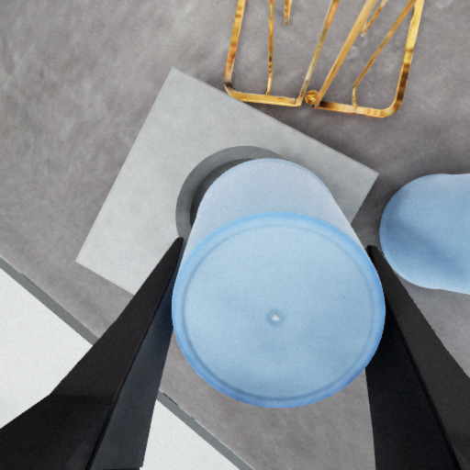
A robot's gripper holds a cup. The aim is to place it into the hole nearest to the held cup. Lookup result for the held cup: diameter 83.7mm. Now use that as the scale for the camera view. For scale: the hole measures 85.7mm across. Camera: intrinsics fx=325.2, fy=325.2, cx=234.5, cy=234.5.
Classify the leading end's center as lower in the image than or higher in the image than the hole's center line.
Lower

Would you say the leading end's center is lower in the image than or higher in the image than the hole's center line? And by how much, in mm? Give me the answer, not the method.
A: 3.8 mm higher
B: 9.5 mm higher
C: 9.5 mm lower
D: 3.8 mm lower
C

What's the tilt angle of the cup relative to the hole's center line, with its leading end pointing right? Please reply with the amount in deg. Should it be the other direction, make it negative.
-0.9

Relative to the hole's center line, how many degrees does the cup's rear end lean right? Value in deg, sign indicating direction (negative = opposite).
0.9

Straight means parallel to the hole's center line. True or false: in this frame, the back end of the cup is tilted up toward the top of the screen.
False

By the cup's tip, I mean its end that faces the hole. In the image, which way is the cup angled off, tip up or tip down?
Tip up

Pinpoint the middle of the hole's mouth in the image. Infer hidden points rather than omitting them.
[243, 216]

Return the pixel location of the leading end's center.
[266, 232]

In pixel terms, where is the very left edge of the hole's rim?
[175, 216]

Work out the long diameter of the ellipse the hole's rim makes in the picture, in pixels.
140 px

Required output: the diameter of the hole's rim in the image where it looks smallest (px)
138 px

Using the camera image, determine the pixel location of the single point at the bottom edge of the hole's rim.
[243, 285]

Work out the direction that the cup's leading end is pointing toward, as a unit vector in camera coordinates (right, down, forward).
[0.07, -0.22, 0.97]

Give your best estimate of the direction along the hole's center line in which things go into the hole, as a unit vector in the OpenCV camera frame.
[0.09, -0.04, 1.00]

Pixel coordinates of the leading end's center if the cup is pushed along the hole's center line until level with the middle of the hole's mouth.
[266, 231]

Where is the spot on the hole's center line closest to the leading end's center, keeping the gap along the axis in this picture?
[242, 215]

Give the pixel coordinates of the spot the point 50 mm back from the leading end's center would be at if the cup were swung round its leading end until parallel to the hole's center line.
[267, 236]
